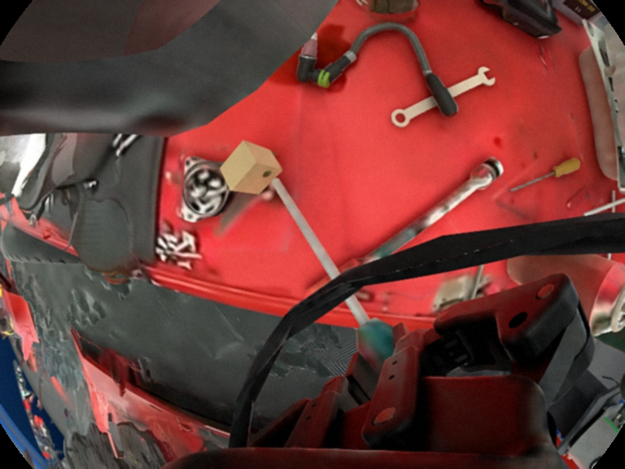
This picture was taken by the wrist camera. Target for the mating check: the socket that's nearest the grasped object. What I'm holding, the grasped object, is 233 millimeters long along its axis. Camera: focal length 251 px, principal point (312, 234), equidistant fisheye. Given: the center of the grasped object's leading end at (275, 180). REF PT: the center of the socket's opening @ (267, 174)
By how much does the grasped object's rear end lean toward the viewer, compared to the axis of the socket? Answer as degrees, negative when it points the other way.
15
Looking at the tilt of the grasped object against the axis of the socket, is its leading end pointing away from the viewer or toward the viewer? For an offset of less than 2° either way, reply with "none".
away
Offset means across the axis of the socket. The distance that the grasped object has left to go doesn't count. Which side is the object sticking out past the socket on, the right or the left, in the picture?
right
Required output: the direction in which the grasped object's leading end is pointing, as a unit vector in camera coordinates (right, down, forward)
[-0.47, -0.74, 0.49]
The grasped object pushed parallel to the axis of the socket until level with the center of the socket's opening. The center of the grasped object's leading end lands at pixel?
(270, 172)
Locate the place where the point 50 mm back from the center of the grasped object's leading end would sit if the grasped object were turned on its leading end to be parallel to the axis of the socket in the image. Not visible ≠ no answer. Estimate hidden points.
(305, 229)
